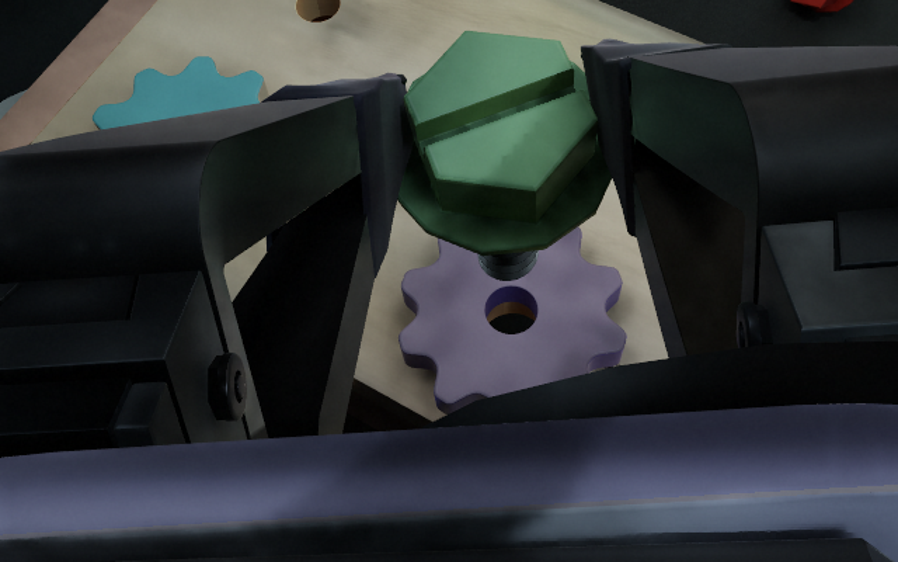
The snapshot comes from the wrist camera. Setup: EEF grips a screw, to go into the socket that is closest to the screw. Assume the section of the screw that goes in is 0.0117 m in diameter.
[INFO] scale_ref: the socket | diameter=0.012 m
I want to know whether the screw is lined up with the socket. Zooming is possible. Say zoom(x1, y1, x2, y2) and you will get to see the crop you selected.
zoom(350, 140, 710, 500)
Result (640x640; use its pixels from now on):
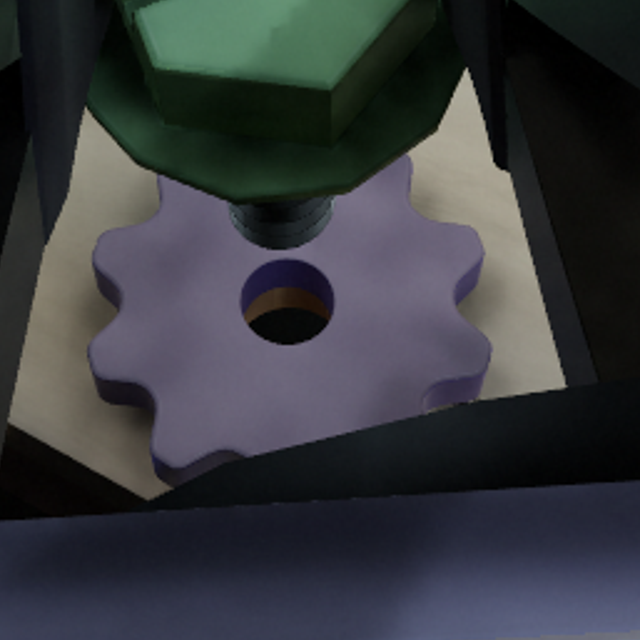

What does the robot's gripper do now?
Swing the screw's rear end 6 degrees further from the camera, pivoting on its bottom. Shift the screw 1 mm to the right and 4 mm further from the camera. Then slide it straight in.

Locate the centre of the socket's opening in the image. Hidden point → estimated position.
(287, 301)

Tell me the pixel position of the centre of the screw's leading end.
(277, 204)

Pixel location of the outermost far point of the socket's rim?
(286, 258)

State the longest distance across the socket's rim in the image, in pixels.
93 px

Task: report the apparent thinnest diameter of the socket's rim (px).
85 px

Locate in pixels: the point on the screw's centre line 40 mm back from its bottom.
(266, 42)

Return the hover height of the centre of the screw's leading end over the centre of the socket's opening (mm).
35 mm

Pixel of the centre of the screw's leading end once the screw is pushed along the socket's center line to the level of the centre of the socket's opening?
(278, 330)
